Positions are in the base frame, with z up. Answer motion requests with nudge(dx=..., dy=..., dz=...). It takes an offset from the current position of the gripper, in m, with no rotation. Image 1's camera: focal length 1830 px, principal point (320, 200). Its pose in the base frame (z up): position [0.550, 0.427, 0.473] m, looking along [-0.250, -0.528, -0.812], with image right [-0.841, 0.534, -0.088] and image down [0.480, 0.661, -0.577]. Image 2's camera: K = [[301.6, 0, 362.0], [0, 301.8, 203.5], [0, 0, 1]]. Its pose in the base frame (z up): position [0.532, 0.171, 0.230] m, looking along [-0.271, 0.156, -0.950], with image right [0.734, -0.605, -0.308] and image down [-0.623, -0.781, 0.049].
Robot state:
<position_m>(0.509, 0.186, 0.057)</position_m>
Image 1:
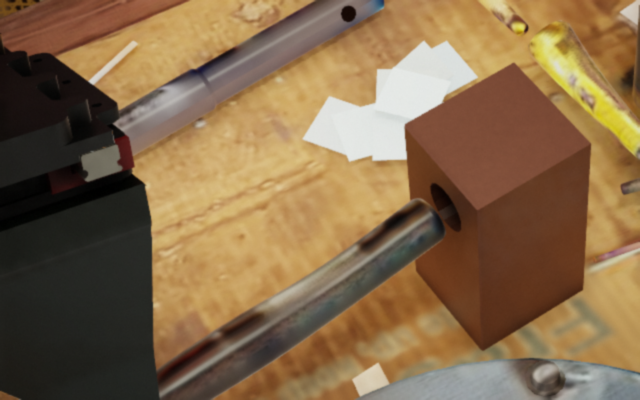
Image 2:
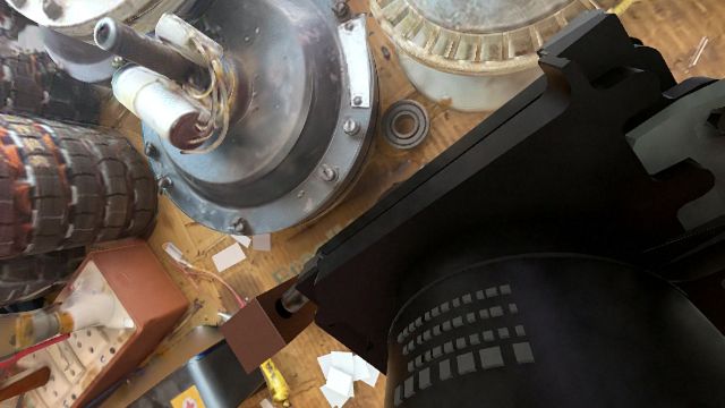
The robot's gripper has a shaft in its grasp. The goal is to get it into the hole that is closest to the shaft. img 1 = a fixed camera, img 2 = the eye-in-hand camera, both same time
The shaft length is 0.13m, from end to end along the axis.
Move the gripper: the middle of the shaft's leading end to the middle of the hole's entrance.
nudge(dx=-0.004, dy=0.000, dz=0.000)

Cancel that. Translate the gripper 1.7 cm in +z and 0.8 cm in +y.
nudge(dx=0.000, dy=0.008, dz=0.017)
